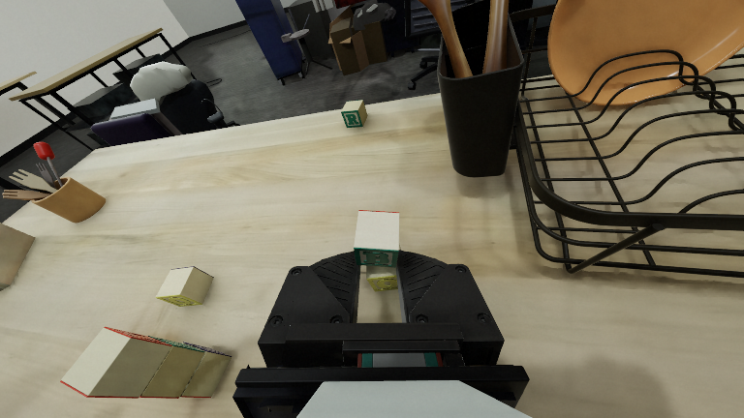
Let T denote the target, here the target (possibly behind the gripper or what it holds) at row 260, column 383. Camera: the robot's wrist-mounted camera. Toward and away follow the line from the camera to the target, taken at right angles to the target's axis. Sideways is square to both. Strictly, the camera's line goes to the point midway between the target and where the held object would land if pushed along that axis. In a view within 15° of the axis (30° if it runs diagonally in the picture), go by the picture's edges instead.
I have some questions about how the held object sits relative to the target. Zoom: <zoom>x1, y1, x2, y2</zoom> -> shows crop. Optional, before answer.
<zoom>330, 210, 430, 310</zoom>
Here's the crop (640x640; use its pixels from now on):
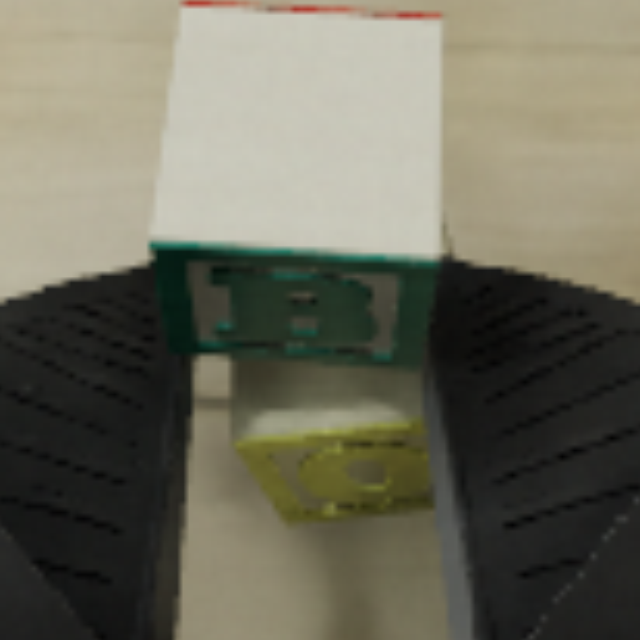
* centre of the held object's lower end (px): x=302, y=243
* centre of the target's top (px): x=339, y=322
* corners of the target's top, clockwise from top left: x=230, y=235, x=441, y=206, x=462, y=419, x=230, y=446
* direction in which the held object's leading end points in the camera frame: [0.02, 0.56, 0.83]
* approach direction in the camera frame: [0.24, 0.61, 0.76]
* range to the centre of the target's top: 20.7 cm
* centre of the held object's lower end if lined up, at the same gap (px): x=304, y=246
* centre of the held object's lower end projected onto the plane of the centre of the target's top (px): x=337, y=319
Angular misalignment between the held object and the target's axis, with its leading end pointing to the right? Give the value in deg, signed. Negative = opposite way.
-10
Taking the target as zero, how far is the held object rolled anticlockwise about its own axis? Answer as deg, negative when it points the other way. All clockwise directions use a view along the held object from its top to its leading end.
-6
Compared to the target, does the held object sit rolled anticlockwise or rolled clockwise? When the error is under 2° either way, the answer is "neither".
clockwise
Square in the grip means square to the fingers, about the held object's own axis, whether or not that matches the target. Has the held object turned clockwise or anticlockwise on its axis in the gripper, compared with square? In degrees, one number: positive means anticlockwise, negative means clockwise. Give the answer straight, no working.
-5
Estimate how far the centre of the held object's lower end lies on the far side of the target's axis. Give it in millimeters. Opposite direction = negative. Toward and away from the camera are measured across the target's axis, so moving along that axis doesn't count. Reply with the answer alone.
0.5
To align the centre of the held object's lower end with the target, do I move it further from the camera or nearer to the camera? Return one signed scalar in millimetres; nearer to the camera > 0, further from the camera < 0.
0.5
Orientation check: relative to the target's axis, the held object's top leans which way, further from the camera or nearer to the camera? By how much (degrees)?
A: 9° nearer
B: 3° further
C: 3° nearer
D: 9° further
A
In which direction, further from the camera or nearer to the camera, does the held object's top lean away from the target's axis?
nearer
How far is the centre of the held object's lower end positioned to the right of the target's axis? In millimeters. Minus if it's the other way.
-0.1
